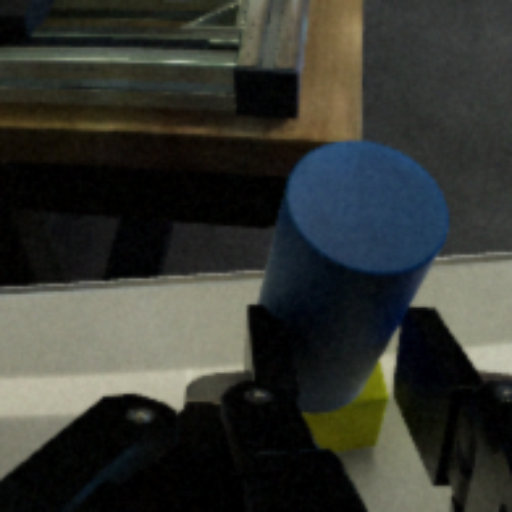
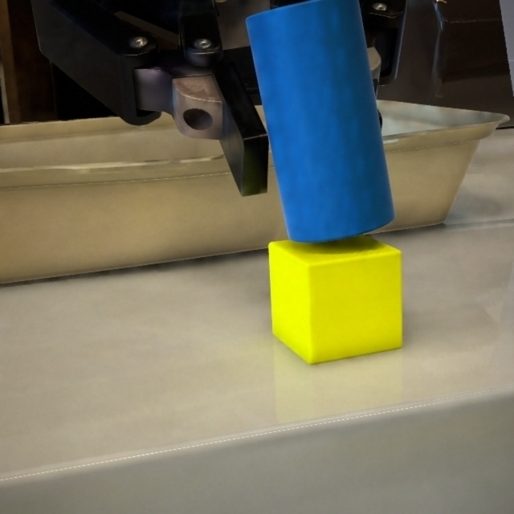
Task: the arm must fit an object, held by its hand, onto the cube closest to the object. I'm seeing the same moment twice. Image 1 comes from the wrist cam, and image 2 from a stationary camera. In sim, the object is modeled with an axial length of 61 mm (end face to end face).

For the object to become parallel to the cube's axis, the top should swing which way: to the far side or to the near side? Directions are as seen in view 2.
near side
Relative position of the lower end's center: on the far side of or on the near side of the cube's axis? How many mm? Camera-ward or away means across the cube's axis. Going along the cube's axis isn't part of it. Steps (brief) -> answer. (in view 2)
View 2: lower end at (341, 228), cube at (332, 245)
View 1: lower end at (309, 356), cube at (322, 356)
Let g be the gap along the axis, d the offset away from view 2's camera, and s the offset to the right in view 2
s ≈ 2.5 mm
In view 2 it looks 4.7 mm out along the axis: 0.97 g + 0.25 d = 4.7
In view 1 it looks -0.3 mm out along the axis: 0.52 g - 0.84 d + 0.15 s = -0.3
Solving: g = 4.0 mm, d = 3.3 mm
Answer: far side, 3.3 mm
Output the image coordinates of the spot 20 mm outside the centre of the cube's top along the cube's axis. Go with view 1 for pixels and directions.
(326, 310)
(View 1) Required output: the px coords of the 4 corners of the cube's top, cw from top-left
(257, 316), (366, 302), (390, 398), (273, 414)
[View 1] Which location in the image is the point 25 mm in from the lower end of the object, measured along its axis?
(331, 304)
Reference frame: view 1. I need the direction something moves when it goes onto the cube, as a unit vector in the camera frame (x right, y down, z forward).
[0.02, 0.64, 0.77]
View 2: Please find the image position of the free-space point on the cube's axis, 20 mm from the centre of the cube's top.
(331, 173)
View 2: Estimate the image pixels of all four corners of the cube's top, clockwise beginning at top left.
(266, 241), (356, 229), (403, 250), (305, 264)
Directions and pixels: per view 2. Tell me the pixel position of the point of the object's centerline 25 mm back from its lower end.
(324, 139)
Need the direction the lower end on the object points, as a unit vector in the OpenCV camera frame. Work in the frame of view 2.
[0.21, 0.96, 0.20]
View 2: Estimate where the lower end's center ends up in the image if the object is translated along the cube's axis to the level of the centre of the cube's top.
(342, 242)
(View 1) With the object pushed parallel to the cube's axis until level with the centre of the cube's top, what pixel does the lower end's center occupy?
(308, 365)
